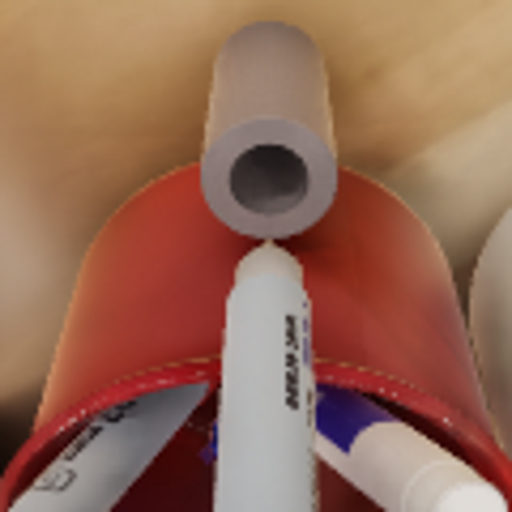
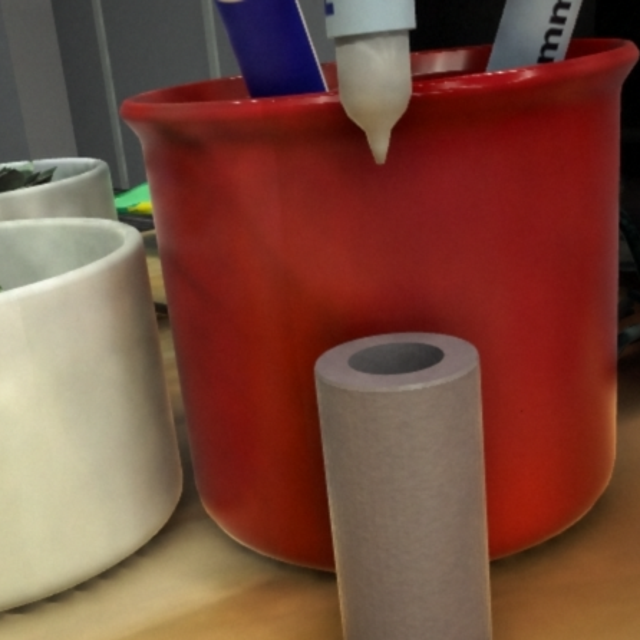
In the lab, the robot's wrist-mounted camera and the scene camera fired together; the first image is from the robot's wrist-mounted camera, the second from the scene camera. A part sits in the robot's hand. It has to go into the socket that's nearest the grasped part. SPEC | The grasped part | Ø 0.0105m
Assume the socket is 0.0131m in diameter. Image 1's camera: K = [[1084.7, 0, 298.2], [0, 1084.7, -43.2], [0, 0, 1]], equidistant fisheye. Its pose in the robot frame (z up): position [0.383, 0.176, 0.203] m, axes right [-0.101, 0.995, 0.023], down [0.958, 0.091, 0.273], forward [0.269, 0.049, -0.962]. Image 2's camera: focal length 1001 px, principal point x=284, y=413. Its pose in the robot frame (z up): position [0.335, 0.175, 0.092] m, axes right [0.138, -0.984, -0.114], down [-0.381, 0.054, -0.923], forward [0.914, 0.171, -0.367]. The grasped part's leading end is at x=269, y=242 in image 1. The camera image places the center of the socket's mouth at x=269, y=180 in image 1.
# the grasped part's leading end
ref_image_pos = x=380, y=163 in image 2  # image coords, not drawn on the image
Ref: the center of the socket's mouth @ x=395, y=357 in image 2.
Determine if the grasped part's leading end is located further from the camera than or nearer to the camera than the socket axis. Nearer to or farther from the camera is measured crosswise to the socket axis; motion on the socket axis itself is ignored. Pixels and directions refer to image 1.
Nearer

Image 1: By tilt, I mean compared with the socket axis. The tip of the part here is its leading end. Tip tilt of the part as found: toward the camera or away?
As found, the tip is tilted 2.3° toward the camera.

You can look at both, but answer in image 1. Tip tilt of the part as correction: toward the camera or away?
As correction, the tip should be tilted 2.3° away from the camera.
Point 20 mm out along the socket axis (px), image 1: x=268, y=243
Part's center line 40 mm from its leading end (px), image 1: x=267, y=442
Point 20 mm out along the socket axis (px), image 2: x=384, y=211
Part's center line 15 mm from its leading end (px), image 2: x=371, y=33
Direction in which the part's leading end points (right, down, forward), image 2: [0.11, 0.94, 0.33]
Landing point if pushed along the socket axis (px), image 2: x=396, y=367
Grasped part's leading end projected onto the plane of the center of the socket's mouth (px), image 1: x=269, y=157
